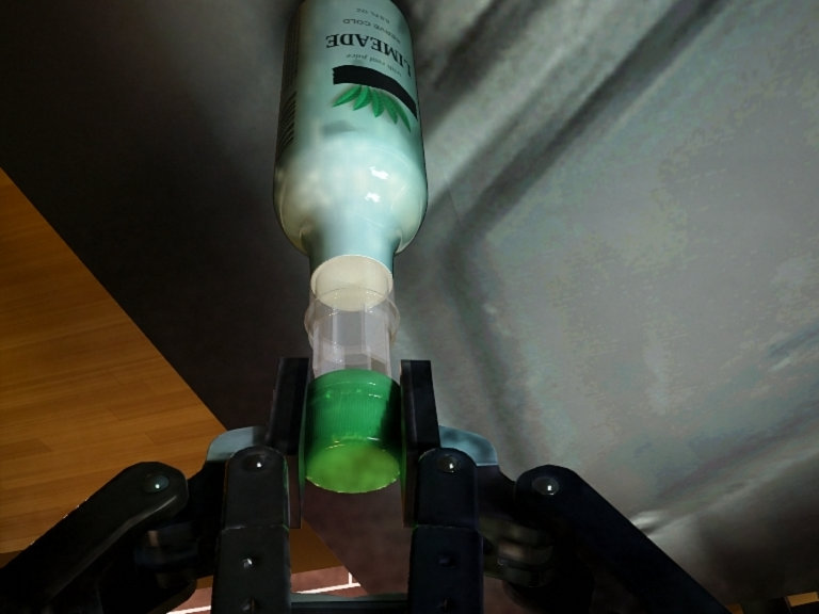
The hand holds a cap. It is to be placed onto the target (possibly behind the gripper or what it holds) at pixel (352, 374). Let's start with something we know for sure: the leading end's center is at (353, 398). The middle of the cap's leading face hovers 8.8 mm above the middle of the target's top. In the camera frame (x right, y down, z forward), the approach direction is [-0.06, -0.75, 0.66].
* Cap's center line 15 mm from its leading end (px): (353, 451)
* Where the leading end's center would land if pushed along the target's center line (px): (353, 369)
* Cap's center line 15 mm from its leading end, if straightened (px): (353, 451)
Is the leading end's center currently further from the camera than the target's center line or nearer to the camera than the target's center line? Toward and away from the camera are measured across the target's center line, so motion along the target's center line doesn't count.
Nearer
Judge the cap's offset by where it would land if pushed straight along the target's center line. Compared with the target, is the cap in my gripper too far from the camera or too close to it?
It's too close to the camera.
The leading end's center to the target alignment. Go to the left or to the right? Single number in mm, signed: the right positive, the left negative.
0
